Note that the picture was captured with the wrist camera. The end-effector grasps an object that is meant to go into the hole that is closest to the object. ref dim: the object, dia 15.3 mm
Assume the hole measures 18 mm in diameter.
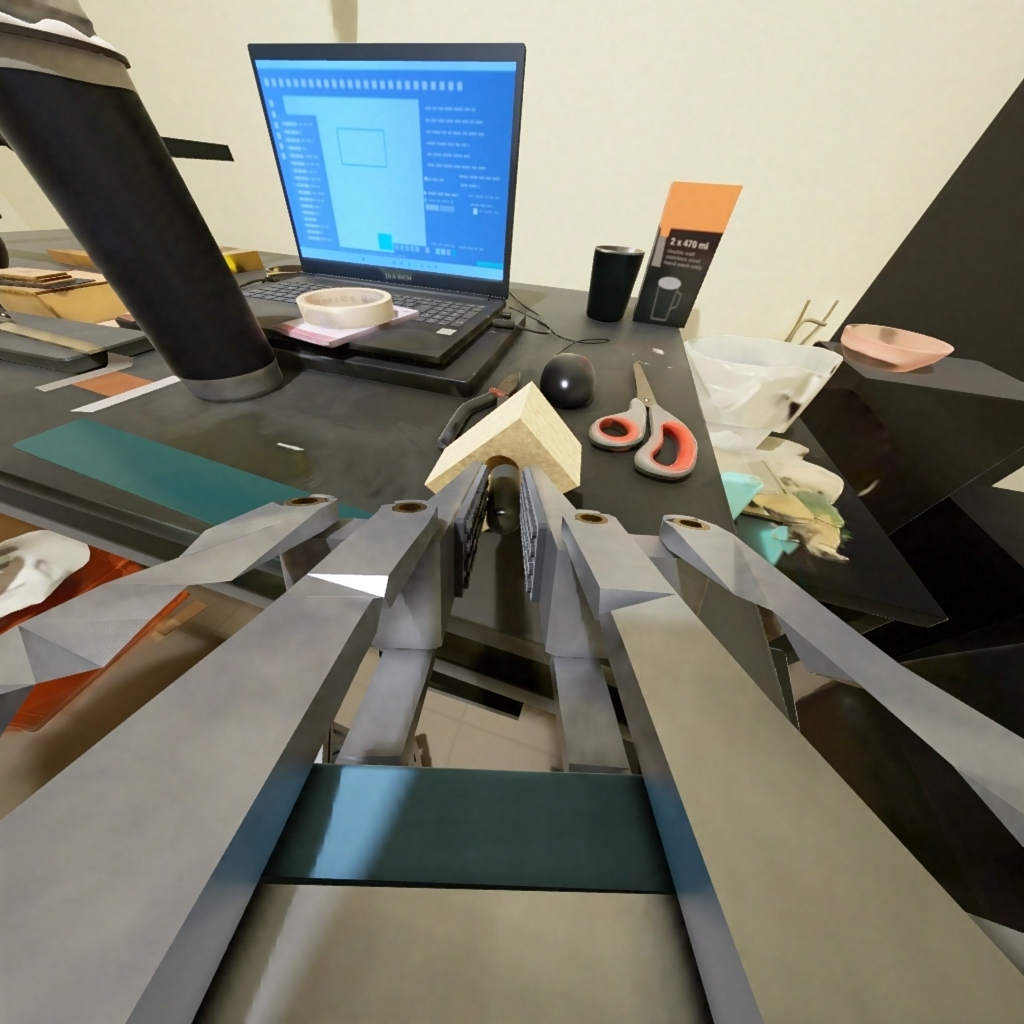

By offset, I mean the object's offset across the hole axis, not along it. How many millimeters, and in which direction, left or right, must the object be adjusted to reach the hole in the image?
3.0 mm, left
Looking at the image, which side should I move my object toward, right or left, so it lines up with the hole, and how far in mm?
Left, 3.0 mm
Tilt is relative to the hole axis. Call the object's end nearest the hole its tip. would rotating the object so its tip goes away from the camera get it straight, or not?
no
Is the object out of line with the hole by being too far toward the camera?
Yes
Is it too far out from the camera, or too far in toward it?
Too far in toward the camera, 1.1 mm.
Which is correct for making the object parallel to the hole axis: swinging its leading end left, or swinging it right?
right
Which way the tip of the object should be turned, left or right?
It should be turned to the right.
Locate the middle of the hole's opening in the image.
(501, 470)
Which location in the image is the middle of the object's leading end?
(505, 477)
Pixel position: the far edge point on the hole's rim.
(497, 482)
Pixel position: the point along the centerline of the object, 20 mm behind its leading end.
(503, 504)
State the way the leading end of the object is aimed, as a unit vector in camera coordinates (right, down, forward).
[0.03, -0.67, 0.74]
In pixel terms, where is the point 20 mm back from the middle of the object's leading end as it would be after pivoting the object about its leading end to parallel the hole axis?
(496, 506)
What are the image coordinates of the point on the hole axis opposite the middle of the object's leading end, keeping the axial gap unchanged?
(499, 477)
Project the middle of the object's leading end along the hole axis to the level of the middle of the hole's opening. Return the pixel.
(508, 470)
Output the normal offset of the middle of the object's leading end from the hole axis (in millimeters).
3.2
